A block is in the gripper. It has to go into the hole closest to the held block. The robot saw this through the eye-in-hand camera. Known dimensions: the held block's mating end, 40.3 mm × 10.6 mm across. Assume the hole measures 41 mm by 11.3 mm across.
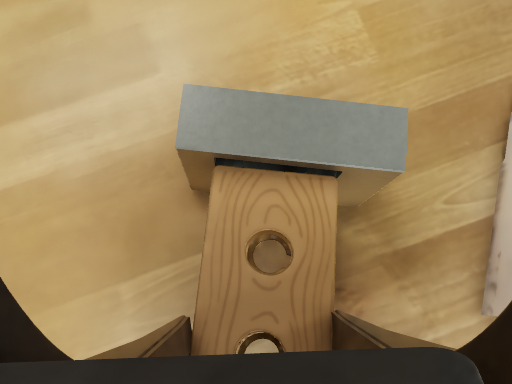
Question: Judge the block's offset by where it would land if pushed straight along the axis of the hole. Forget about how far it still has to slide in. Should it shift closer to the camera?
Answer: Yes
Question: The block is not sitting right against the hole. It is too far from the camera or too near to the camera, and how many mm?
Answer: Too far from the camera, by 2.3 mm.
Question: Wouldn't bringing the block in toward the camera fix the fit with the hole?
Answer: Yes
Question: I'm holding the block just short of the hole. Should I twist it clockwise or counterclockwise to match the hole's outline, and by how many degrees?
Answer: Clockwise, 4 degrees.
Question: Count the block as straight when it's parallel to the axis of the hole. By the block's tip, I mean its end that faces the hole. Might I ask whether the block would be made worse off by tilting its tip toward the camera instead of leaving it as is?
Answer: No
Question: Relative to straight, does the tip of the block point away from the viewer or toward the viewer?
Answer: away
